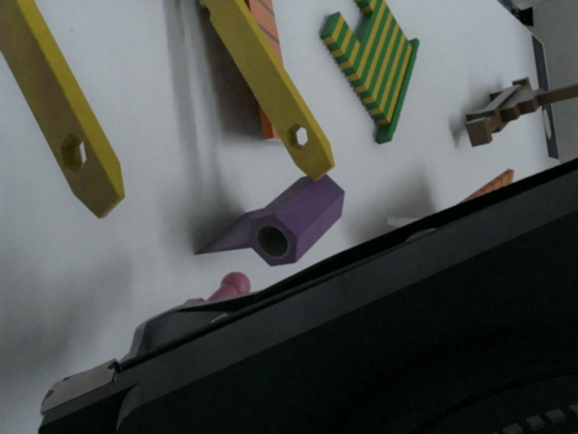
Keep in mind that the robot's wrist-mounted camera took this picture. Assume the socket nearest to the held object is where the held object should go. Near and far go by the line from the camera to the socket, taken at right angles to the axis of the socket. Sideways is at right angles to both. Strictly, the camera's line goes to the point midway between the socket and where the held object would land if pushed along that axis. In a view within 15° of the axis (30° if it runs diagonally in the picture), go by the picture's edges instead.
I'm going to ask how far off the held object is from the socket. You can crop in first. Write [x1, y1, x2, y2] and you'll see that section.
[190, 180, 320, 310]
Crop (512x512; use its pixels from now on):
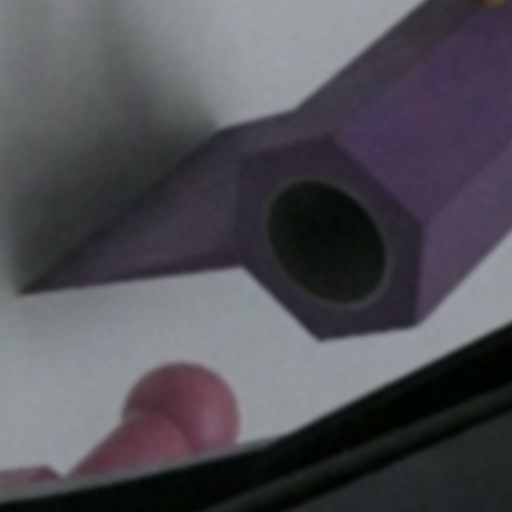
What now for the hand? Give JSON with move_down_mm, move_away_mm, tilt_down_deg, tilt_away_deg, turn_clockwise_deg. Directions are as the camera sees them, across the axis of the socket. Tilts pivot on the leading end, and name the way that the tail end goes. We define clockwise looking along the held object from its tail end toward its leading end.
{"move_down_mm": -2.4, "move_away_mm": -0.2, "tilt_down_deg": 0, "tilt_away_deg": 0, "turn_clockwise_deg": 0}
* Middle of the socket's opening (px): (326,242)
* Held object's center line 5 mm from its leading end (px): (176,425)
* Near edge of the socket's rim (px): (363,207)
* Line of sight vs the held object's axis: 46°
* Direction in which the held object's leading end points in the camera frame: [0.48, -0.43, 0.76]
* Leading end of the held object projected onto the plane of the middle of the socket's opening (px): (344,265)
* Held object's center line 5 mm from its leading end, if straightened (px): (176,425)
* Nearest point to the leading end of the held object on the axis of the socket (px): (192,367)
